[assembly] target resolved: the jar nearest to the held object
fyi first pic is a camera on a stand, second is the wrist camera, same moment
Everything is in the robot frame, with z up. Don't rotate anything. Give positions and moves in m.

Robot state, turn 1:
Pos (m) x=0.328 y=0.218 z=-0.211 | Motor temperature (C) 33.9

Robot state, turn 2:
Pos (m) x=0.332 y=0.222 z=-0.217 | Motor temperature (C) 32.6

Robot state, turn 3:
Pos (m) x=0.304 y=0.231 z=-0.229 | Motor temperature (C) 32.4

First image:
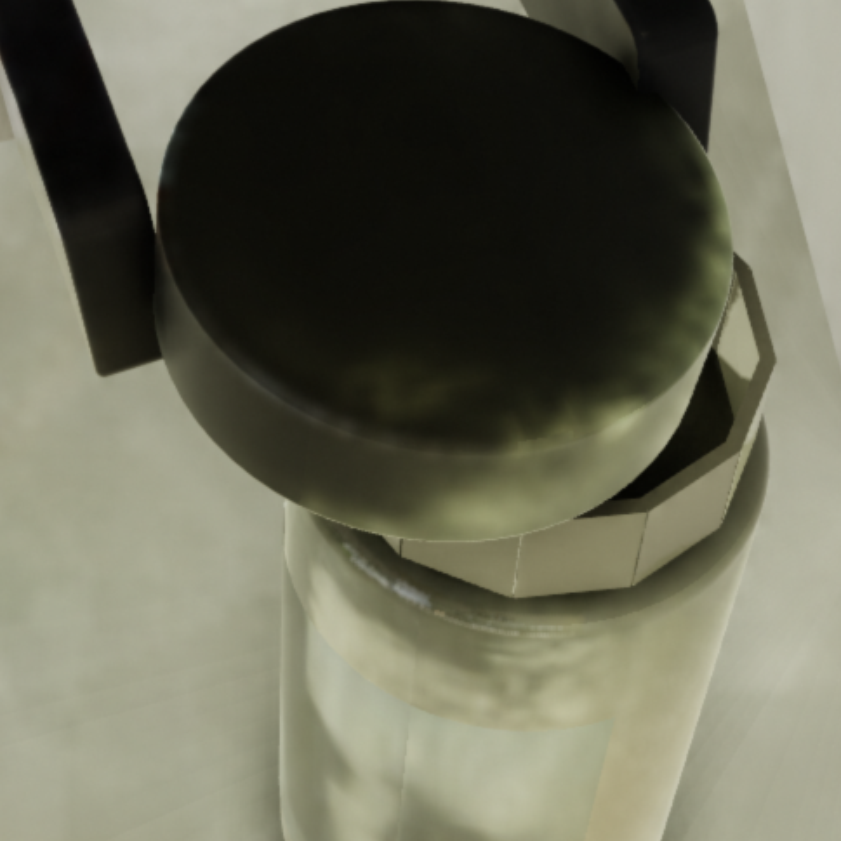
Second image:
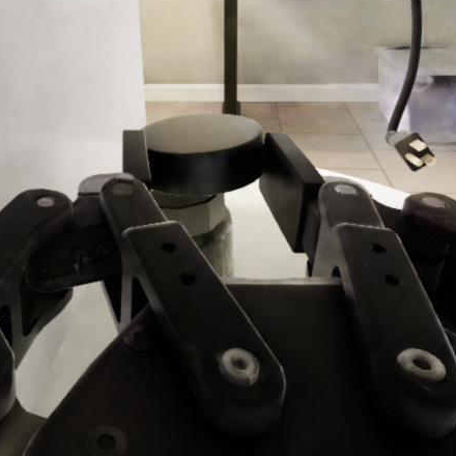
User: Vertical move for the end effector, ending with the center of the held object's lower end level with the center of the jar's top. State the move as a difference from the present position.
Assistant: x=0.000 y=0.000 z=-0.005
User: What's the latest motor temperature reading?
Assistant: 32.4 C
